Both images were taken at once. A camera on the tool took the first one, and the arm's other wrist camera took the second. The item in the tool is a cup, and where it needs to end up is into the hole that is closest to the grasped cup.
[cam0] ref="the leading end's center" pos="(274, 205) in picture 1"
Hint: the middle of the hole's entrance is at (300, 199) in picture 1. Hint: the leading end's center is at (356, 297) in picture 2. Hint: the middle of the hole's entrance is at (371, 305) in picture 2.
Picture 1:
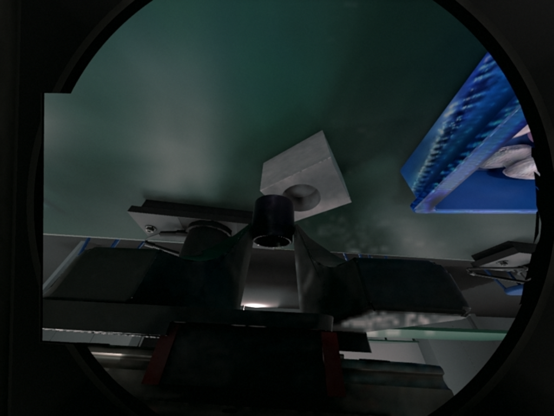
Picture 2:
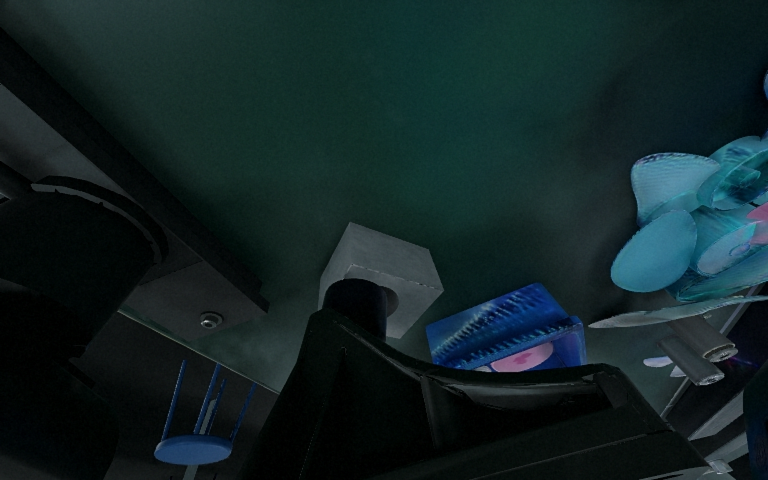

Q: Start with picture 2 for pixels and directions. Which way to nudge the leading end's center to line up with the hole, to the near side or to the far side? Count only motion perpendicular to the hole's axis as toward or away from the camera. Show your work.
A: Picture 2: leading end at (356, 297), hole at (371, 305)
Picture 1: leading end at (274, 205), hole at (300, 199)
Let g be the gap along the axis, d the offset away from picture 2's camera, and s the offset to the right in picture 2
s ≈ -9.1 mm
In picture 2 it looks -5.6 mm out along the axis: 0.79 g + 0.61 d + 0.02 s = -5.6
In picture 1 it looks -25.2 mm across the axis (right is positive): 0.78 d + 0.63 s = -25.2
Solving: g = 12.4 mm, d = -25.0 mm
=> far side
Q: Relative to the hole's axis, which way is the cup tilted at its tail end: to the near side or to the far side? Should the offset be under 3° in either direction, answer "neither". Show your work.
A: Leading end at (356, 297)
10 mm back along its center line: (354, 311)
If it were straight, that would be at (357, 311)
The difference has a component of 0.9 px to the far side
At about 1.08 px/mm, that's 0.9 / 1.08 = 0.8 mm
Its tail end leans asin(0.8 / 10) = 5° that way, so its leading end points to the near side
=> far side
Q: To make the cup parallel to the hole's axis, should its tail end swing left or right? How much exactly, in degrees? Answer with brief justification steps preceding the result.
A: Leading end at (356, 297)
10 mm back along its center line: (354, 311)
If it were straight, that would be at (357, 311)
The difference has a component of 2.7 px left
At about 1.76 px/mm, that's 2.7 / 1.76 = 1.5 mm
Its tail end leans asin(1.5 / 10) = 9° that way, so its leading end points right
=> 9° right
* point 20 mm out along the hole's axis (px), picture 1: (302, 214)
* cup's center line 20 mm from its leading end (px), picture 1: (273, 224)
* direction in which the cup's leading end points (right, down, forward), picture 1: [0.03, -0.87, 0.50]
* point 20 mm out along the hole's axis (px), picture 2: (373, 330)
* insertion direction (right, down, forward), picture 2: [-0.12, -0.62, 0.78]
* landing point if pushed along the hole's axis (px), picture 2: (355, 281)
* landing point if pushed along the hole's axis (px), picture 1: (274, 195)
